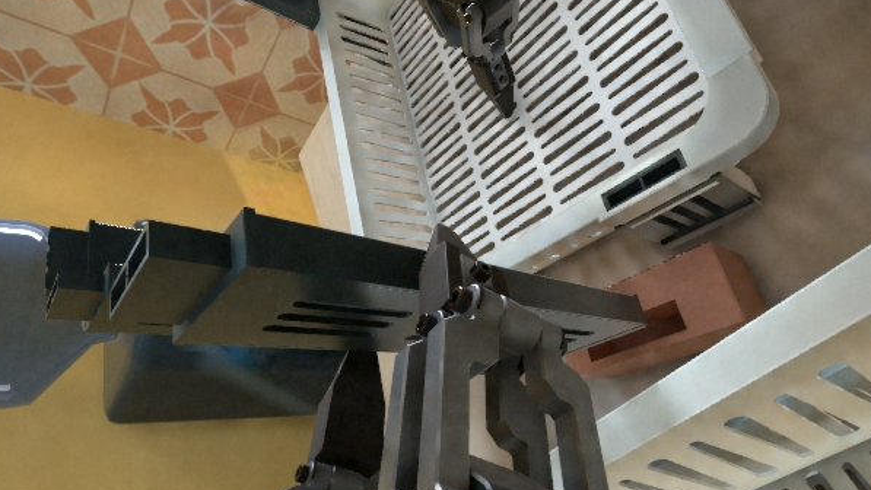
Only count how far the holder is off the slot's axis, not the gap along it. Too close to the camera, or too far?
Too far.

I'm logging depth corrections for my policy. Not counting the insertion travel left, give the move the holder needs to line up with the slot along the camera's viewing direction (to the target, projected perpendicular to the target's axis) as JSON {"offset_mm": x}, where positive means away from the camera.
{"offset_mm": -2.9}

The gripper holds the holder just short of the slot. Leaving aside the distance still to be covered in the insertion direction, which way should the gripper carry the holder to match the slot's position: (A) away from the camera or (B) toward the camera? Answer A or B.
B
